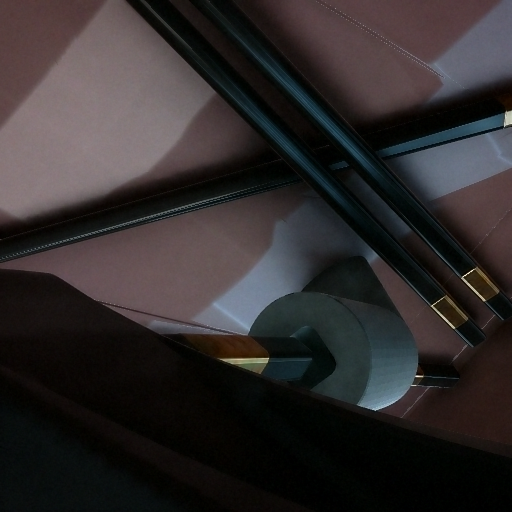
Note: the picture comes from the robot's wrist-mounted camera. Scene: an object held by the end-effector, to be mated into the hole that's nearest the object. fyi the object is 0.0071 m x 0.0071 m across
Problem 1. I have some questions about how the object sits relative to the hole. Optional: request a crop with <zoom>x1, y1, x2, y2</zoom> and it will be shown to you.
<zoom>190, 240, 370, 420</zoom>
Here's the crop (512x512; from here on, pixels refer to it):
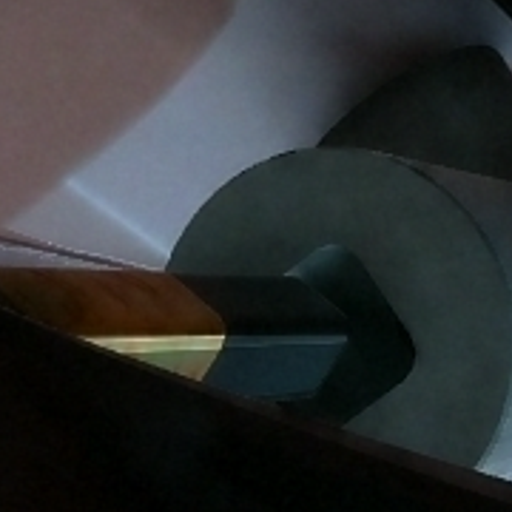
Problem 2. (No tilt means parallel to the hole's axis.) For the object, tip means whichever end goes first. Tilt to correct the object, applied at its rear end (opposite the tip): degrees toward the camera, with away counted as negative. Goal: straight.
5.5°
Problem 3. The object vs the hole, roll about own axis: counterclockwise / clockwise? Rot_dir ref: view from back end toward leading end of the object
Counterclockwise
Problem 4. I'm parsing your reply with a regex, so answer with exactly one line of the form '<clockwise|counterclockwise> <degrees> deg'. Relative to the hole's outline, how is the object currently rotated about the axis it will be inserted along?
counterclockwise 19.2 deg
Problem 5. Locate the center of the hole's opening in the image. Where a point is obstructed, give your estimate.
[323, 341]
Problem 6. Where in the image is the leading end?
[302, 336]
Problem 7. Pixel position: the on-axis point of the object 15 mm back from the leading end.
[192, 340]
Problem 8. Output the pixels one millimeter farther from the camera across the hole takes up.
12.8
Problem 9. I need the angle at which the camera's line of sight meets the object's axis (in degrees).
27.8 deg
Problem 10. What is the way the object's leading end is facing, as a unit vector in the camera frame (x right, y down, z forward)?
[0.52, 0.13, 0.84]
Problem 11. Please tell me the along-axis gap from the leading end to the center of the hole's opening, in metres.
0.0034 m
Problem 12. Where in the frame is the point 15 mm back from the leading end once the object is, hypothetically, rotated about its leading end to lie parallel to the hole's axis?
[212, 341]
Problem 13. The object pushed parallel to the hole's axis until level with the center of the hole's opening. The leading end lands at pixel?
[319, 335]
